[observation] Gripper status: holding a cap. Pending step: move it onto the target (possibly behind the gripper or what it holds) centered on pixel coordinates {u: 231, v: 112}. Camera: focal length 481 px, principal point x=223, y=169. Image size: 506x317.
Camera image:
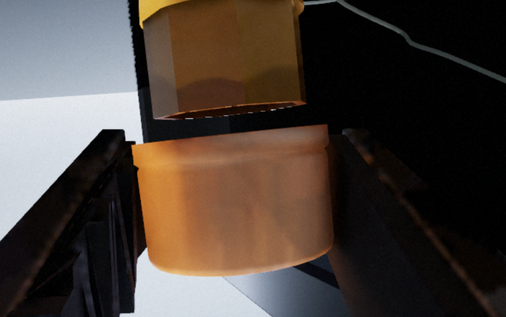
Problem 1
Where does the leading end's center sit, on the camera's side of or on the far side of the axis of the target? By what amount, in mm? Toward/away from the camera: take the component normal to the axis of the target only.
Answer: Unclear from this view: probably between 12.0 mm to the camera's side and 2.0 mm to the far side. I'd look again from closer, or from another side.
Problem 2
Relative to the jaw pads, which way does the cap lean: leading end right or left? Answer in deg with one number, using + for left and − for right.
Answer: 6
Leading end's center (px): x=228, y=135
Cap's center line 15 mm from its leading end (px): x=238, y=227
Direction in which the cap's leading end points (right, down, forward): [-0.11, -0.99, -0.06]
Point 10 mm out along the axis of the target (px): x=237, y=172
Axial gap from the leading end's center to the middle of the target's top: 3.8 mm
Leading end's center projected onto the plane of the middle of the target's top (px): x=226, y=111
